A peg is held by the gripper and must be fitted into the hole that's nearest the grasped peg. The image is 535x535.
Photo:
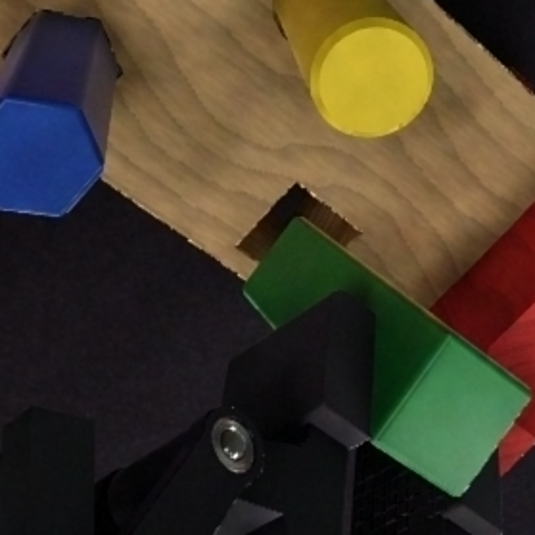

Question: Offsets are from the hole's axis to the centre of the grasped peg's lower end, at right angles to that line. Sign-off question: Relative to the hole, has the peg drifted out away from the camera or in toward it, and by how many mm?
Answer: In toward the camera, 2.1 mm

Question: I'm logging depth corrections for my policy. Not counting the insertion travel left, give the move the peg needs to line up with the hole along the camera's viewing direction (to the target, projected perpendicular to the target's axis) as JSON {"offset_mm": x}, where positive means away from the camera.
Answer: {"offset_mm": 2.1}

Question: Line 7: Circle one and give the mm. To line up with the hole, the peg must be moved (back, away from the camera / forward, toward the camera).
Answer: Back, away from the camera, 2.1 mm

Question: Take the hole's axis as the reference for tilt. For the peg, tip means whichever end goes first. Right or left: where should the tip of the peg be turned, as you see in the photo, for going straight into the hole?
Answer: right

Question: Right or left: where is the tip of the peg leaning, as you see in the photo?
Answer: left

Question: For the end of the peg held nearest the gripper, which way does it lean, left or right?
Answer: right

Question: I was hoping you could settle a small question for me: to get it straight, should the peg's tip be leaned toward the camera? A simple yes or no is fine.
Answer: Yes

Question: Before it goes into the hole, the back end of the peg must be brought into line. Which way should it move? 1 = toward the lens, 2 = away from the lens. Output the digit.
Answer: 2

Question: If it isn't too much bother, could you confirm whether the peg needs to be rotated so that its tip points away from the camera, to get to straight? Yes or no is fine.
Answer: No

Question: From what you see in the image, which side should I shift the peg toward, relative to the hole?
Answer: The right

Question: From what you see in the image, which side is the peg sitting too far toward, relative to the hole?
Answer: The left
